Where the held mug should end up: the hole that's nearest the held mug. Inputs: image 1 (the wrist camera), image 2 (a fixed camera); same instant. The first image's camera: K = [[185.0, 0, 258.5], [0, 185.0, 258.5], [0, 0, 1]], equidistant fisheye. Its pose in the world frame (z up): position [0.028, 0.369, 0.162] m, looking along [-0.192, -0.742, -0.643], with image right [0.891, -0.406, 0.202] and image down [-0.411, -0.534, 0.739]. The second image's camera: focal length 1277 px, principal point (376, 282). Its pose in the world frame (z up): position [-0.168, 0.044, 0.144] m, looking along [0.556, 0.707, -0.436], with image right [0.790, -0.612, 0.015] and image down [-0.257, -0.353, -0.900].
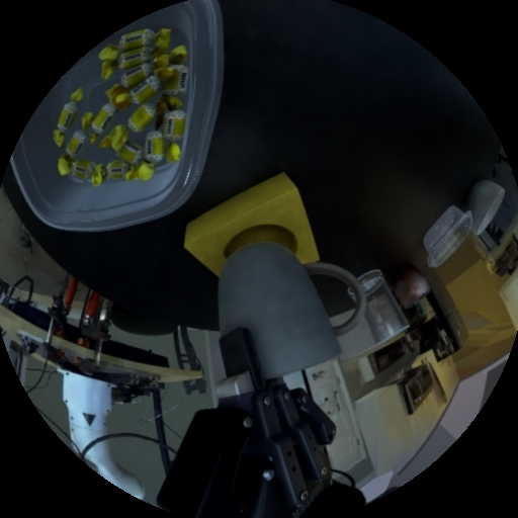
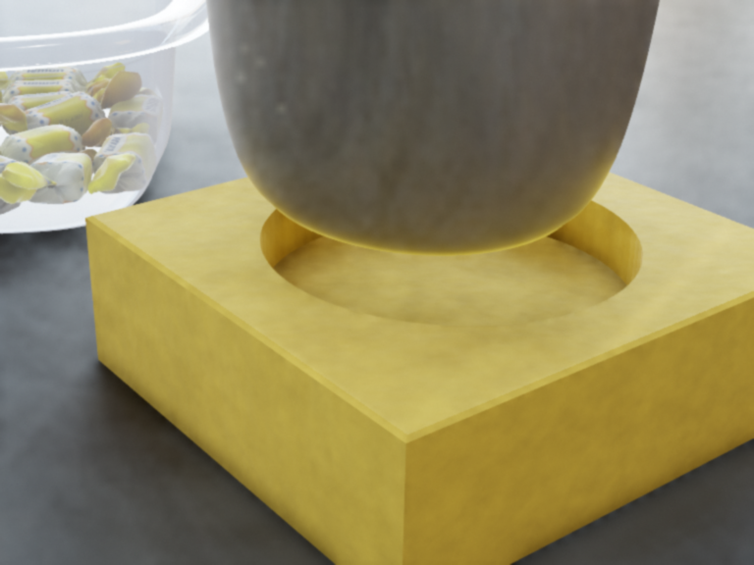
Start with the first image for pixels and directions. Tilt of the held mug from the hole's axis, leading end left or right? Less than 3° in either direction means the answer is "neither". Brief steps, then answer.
Leading end at (257, 264)
50 mm back along its center line: (270, 310)
If it were straight, that would be at (269, 309)
The difference has a component of 0.7 px right
At about 1.18 px/mm, that's 0.7 / 1.18 = 0.6 mm
Its back end leans asin(0.6 / 50) = 1° that way, so its leading end points left
Final answer: neither
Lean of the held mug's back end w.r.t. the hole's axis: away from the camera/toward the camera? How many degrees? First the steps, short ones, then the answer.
If it were straight, the held mug would be seen about 51° from end-on
It's seen about 55° from end-on
Its back end leans 55 - 51 = 4° away from the camera, so its leading end points toward the camera
Final answer: 4° away
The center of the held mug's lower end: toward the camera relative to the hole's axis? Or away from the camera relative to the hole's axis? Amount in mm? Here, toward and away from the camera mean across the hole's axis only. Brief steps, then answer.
The first image: leading end at (257, 264), hole at (261, 254)
The second image: leading end at (418, 186), hole at (449, 237)
Let g be the gap along the axis, d the offset away from the first image's camera, and s the offset to the right in the first image
s ≈ -6.8 mm
In the first image it looks 7.6 mm out along the axis: 0.75 g + 0.66 d + 0.02 s = 7.6
In the second image it looks 10.1 mm out along the axis: 0.92 g - 0.36 d + 0.19 s = 10.1
Solving: g = 11.7 mm, d = -1.6 mm
Final answer: 1.6 mm toward
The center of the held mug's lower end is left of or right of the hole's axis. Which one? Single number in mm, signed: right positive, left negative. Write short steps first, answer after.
Leading end at (257, 264), hole at (261, 254)
Gap along the axis ≈ 11.7 mm
Pushed straight in, it lands at (255, 255)
Its miss has a component of 6.6 px left
Scale that way ≈ 0.97 px/mm
Offset = 6.6 / 0.97 = 6.8 mm
Final answer: -6.8
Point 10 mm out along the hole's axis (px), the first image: (263, 262)
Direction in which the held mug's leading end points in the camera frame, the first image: [-0.22, -0.77, 0.60]
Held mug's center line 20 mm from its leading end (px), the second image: (424, 94)
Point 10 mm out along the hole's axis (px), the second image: (451, 192)
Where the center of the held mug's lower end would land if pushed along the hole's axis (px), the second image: (416, 238)
